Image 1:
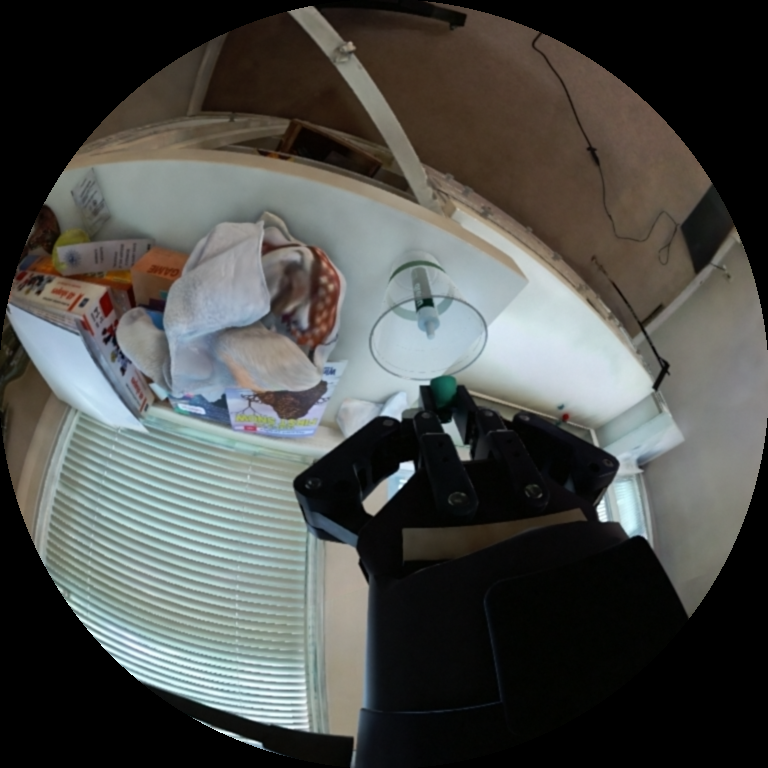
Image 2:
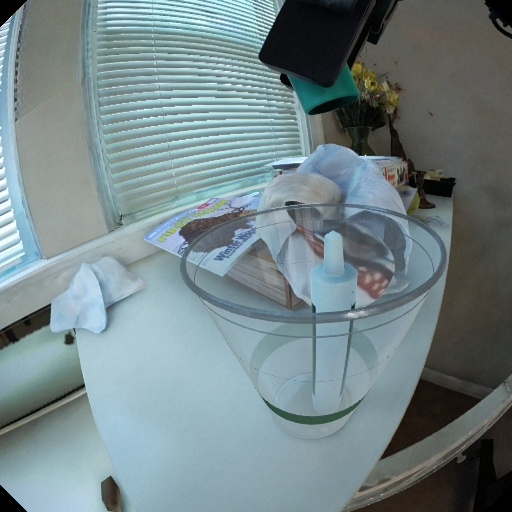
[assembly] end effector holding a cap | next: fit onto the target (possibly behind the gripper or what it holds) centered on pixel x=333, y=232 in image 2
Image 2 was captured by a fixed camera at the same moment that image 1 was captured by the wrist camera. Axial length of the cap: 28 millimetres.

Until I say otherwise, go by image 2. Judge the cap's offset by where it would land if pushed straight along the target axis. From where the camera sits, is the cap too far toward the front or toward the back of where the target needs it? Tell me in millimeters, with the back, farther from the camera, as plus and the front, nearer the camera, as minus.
-2.0 mm
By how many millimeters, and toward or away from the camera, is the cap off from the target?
2.0 mm toward the camera.
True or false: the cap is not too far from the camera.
True
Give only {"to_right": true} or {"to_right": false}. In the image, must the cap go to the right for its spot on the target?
{"to_right": false}
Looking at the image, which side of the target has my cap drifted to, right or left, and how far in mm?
Right, 3.4 mm
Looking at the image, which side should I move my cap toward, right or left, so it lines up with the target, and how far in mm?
Left, 3.4 mm
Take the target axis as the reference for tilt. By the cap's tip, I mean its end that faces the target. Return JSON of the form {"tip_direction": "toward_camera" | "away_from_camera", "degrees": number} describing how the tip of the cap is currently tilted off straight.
{"tip_direction": "toward_camera", "degrees": 4}
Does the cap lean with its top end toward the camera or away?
away
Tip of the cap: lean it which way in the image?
Left
